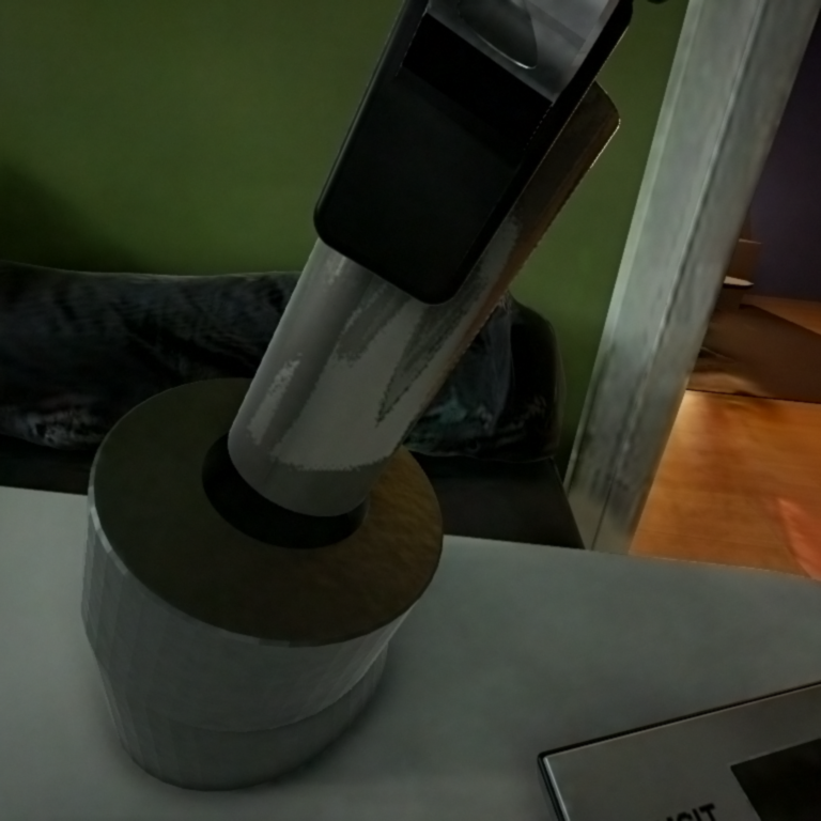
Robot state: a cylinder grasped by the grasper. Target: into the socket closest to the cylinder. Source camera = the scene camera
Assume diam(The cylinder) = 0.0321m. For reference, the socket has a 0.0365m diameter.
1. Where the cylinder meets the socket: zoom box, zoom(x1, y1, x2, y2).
zoom(80, 190, 520, 630)
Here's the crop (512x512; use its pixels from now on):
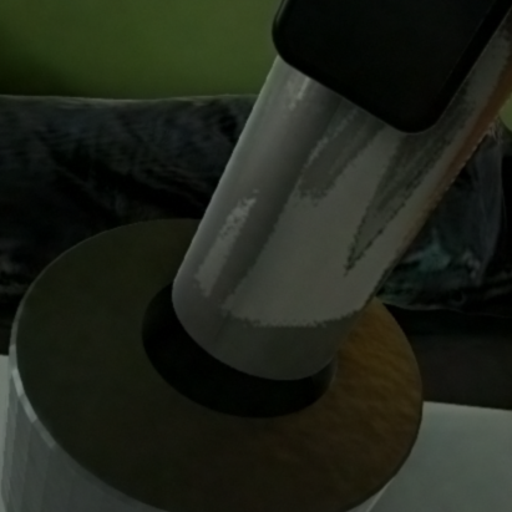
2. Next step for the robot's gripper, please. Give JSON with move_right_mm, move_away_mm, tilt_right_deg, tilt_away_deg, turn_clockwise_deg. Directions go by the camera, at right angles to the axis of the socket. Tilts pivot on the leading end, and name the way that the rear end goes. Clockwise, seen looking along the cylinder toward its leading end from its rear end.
{"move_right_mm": -0.5, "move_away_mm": -2.3, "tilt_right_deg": -6, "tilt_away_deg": -4, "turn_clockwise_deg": 0}
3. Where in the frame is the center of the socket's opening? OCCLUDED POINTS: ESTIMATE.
x=246, y=336
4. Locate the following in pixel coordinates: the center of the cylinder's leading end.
x=258, y=314
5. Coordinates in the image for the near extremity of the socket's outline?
x=216, y=411
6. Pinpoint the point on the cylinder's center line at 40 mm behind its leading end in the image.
x=360, y=133
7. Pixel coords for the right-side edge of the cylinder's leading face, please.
x=334, y=349
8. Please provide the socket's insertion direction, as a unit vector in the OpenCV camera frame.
[-0.40, 0.76, 0.51]
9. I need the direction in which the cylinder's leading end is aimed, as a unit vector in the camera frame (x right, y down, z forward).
[-0.50, 0.75, 0.44]
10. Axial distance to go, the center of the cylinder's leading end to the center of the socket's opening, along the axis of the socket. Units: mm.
4 mm
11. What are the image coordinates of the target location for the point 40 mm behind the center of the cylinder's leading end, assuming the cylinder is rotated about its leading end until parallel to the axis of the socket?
x=333, y=125
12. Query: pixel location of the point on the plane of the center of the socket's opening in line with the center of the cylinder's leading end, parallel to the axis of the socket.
x=252, y=328
